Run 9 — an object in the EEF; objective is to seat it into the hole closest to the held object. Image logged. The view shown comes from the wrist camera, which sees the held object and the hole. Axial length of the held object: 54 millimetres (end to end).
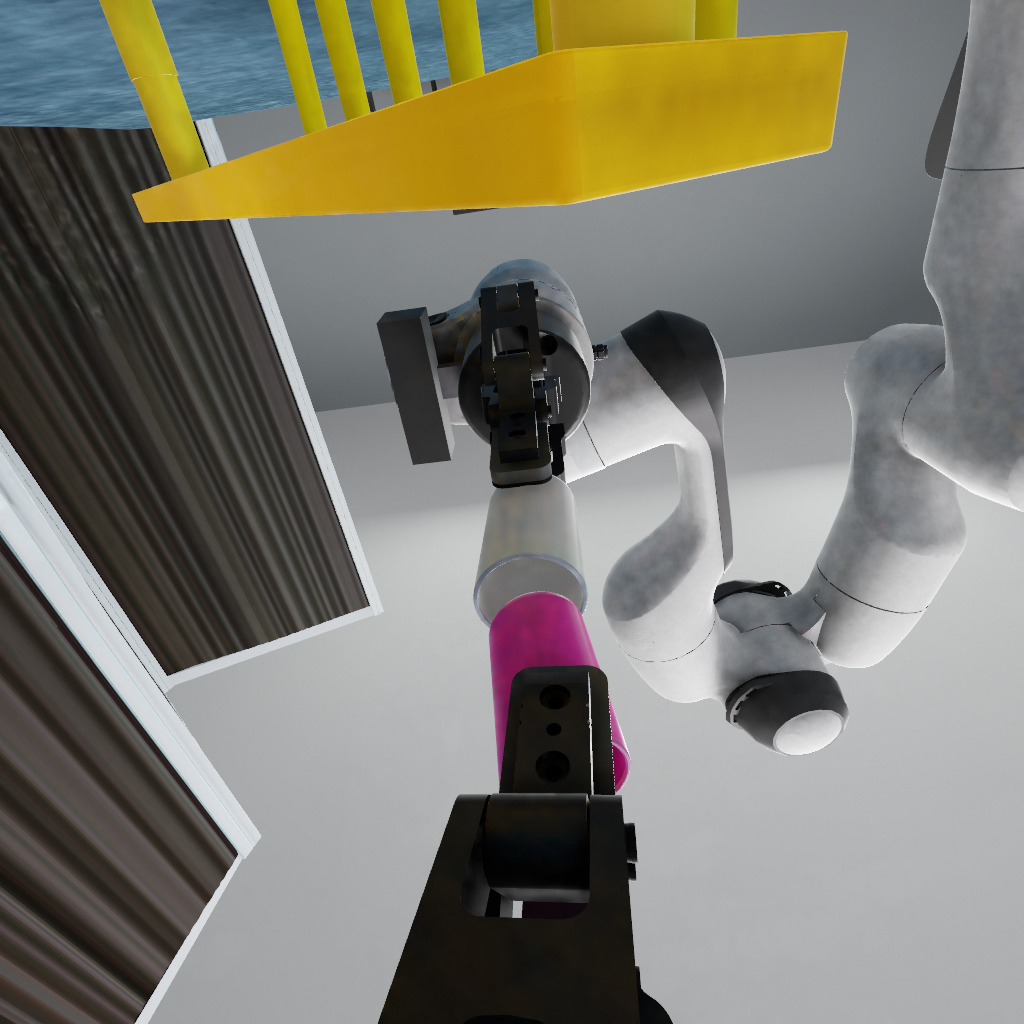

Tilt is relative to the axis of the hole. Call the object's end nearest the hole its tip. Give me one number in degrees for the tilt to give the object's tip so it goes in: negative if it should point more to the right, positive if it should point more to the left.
-9°
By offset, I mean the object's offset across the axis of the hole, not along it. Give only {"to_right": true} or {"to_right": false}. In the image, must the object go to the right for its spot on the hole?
{"to_right": false}
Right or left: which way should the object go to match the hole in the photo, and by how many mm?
Left, 1.0 mm
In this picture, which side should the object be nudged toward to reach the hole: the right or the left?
It should be nudged toward the left.
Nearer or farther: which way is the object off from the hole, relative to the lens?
Farther
